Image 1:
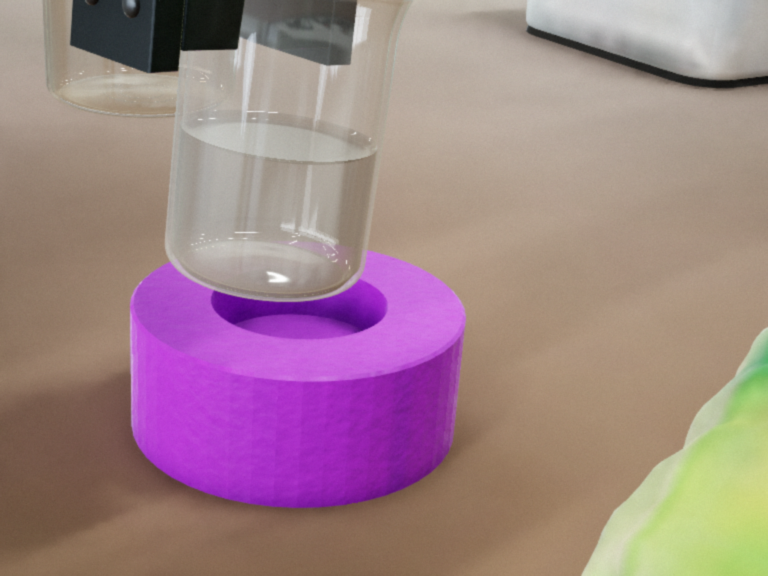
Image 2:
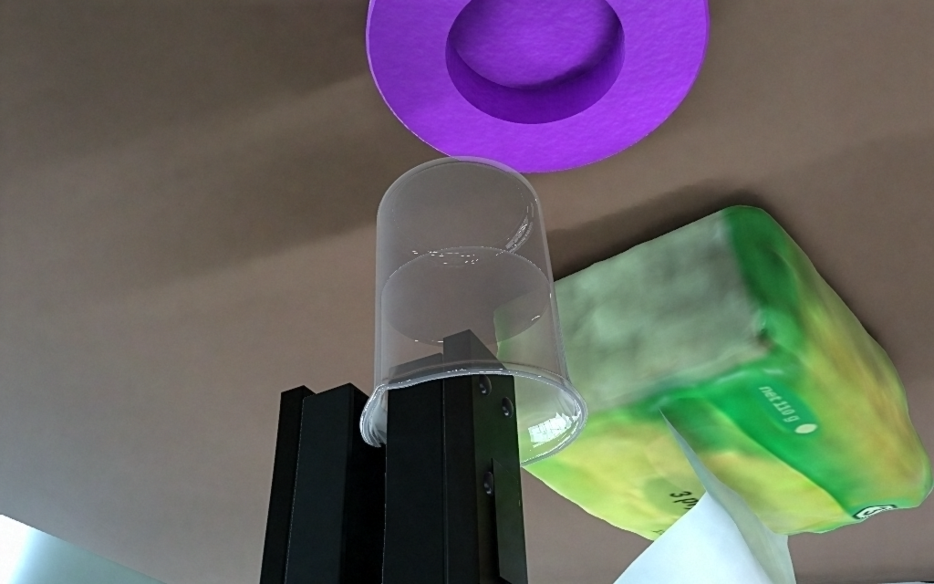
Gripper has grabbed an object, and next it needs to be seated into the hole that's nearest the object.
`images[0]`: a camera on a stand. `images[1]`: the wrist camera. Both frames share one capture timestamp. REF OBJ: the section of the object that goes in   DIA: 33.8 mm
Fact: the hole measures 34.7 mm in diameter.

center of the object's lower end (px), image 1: (263, 271)

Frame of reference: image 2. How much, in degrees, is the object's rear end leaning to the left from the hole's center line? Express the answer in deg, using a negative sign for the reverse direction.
-5
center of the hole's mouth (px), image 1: (300, 300)
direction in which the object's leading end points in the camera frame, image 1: [-0.14, 0.93, 0.34]

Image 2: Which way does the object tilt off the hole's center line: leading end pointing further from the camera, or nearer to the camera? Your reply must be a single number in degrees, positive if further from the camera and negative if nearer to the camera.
2
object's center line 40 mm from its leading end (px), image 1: (291, 35)
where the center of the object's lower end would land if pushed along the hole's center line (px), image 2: (461, 147)

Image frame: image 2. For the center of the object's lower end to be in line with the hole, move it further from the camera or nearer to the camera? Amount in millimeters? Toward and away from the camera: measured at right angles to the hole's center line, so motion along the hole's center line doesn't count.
nearer, 24 mm

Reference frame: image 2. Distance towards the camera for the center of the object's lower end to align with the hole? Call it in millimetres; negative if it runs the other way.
24
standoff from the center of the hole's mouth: 17 mm
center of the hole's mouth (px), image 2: (534, 56)
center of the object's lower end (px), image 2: (459, 208)
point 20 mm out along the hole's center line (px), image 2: (536, 129)
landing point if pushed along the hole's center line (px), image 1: (260, 363)

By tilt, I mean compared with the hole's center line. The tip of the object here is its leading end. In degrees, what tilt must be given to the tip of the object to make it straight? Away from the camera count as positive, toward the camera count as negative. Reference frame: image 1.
+3°

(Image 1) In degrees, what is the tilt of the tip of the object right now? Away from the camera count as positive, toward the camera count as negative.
-3°
